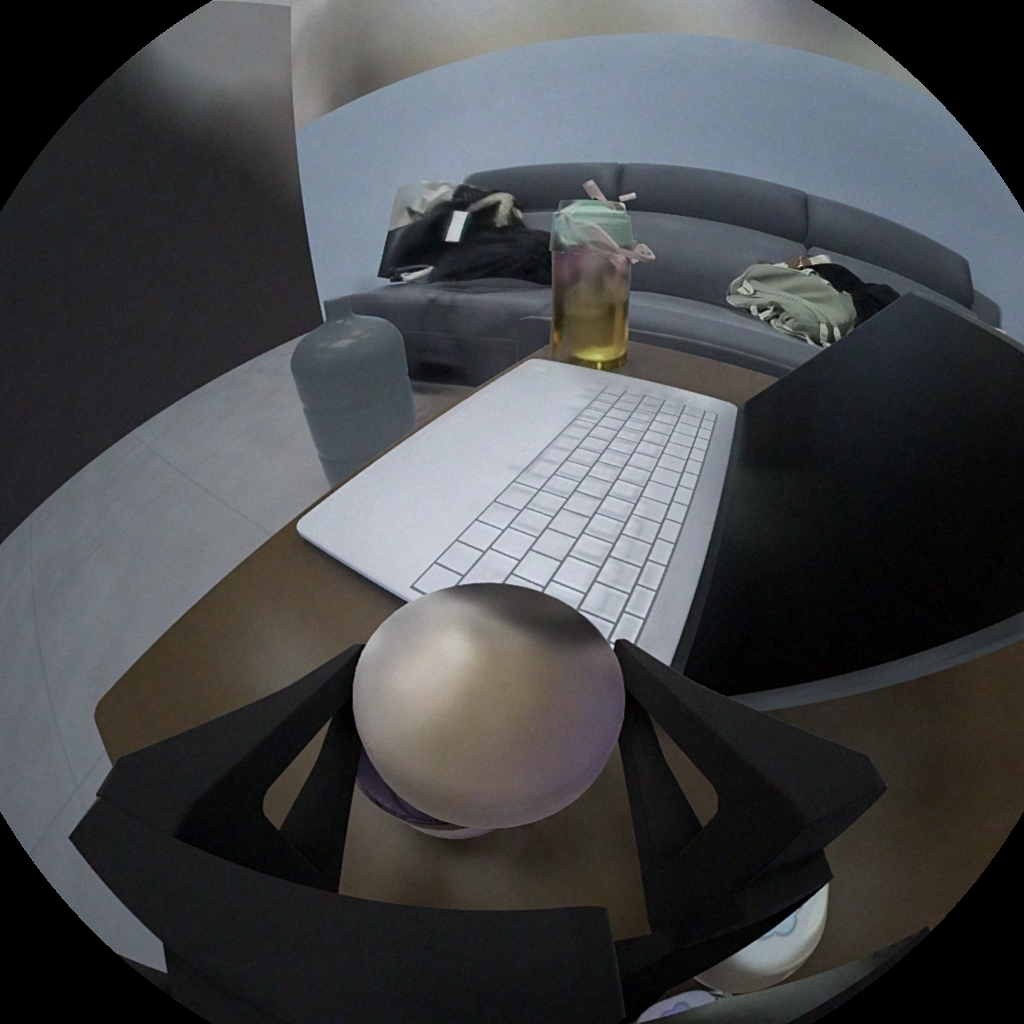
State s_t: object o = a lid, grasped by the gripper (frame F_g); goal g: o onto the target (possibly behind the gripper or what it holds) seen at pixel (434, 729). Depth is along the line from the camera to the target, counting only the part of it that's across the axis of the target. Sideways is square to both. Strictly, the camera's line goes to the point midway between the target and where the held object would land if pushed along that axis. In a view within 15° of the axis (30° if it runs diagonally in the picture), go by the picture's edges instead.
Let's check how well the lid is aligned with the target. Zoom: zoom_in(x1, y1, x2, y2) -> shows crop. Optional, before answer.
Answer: zoom_in(220, 370, 820, 970)
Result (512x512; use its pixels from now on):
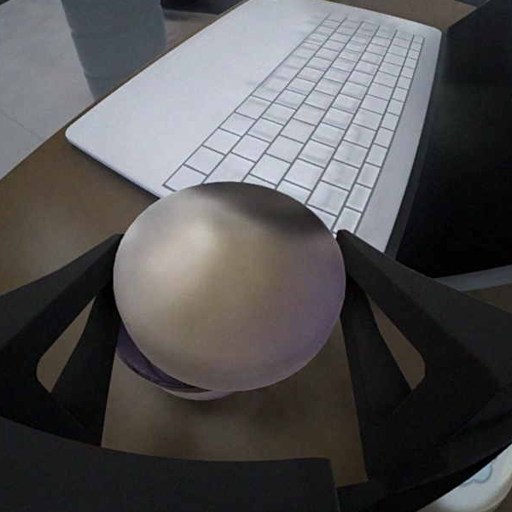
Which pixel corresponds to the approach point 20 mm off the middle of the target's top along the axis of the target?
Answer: (170, 287)
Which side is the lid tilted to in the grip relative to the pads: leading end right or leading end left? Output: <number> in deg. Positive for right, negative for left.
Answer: 0
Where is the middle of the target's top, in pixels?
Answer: (182, 306)
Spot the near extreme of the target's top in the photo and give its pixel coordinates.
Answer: (215, 383)
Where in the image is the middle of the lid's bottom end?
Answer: (229, 286)
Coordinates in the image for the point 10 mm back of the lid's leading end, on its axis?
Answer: (229, 271)
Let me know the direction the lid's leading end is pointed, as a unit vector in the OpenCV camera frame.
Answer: [-0.04, 0.82, 0.57]
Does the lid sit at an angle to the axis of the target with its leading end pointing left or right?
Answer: Left
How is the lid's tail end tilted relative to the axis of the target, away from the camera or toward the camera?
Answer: Away
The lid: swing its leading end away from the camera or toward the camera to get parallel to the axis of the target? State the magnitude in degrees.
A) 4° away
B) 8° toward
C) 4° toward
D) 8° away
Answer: A
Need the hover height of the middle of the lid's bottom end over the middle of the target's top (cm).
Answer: 1.92 cm
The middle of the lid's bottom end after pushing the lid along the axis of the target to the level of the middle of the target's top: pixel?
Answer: (233, 305)
